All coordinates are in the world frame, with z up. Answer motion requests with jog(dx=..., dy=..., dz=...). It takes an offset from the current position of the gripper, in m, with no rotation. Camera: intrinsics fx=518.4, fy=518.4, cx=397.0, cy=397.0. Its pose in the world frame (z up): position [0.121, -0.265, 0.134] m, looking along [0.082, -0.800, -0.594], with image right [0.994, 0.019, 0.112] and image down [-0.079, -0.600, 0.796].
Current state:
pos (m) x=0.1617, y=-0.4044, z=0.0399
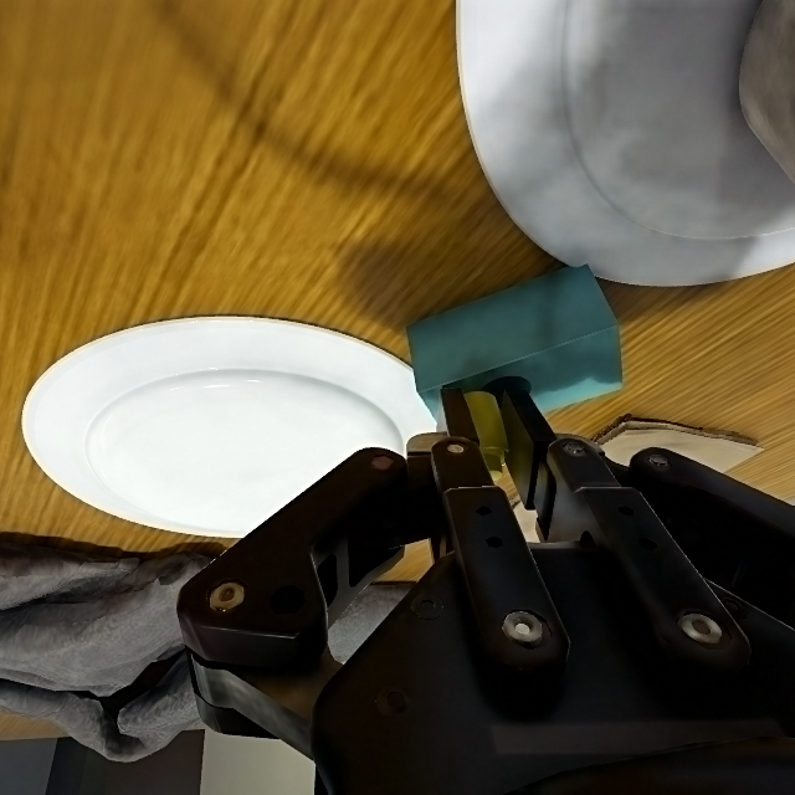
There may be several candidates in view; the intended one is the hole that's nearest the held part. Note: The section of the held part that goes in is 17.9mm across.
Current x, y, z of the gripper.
x=0.1617, y=-0.4044, z=0.0399
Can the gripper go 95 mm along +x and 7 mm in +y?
jog(dx=0.0950, dy=0.0070, dz=0.0000)
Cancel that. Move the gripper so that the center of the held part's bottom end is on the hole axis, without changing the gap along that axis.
jog(dx=0.0113, dy=0.0004, dz=0.0000)
